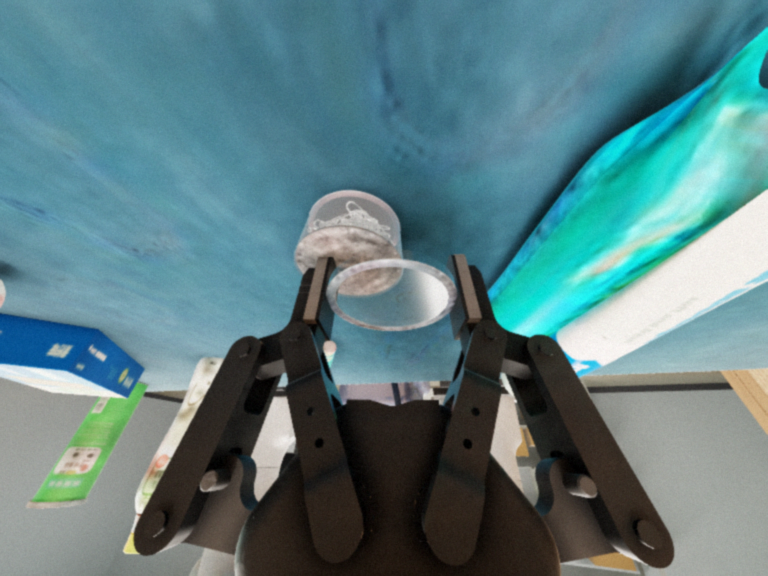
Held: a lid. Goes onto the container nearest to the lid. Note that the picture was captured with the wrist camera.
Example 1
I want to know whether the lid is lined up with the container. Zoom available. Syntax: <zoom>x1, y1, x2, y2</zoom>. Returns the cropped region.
<zoom>250, 130, 560, 440</zoom>
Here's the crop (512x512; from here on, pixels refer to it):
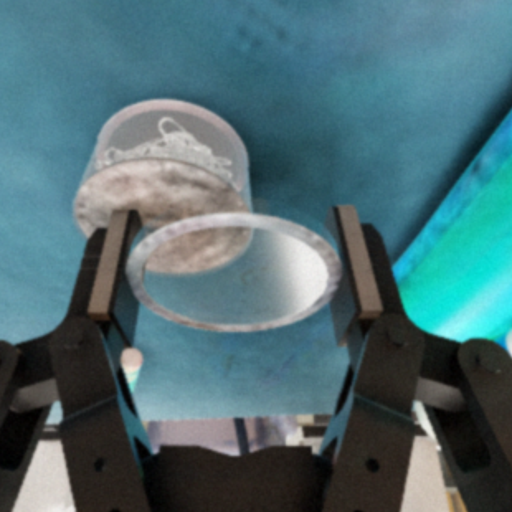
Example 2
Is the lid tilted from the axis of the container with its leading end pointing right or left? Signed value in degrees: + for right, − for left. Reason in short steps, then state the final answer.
Leading end at (233, 268)
10 mm back along its center line: (233, 298)
If it were straight, that would be at (232, 298)
The difference has a component of 0.3 px right
At about 3.54 px/mm, that's 0.3 / 3.54 = 0.1 mm
Its rear end leans asin(0.1 / 10) = 1° that way, so its leading end points left
=> -1
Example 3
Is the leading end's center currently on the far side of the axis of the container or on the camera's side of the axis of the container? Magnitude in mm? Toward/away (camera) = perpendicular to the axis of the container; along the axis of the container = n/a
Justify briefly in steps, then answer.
Leading end at (233, 268), container at (164, 226)
Gap along the axis ≈ 18.3 mm
Pushed straight on, it lands at (233, 221)
Its miss has a component of 11.0 px towards the camera
Scale that way ≈ 1.96 px/mm
Offset = 11.0 / 1.96 = 5.6 mm
=> camera's side, 5.6 mm
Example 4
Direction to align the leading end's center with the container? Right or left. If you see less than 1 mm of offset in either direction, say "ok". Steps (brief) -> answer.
Leading end at (233, 268), container at (164, 226)
Gap along the axis ≈ 18.3 mm
Pushed straight on, it lands at (233, 221)
Its miss has a component of 68.3 px right
Scale that way ≈ 3.08 px/mm
Offset = 68.3 / 3.08 = 22.2 mm
=> left
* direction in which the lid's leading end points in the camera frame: [0.02, -0.82, 0.58]
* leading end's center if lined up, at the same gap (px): (158, 273)
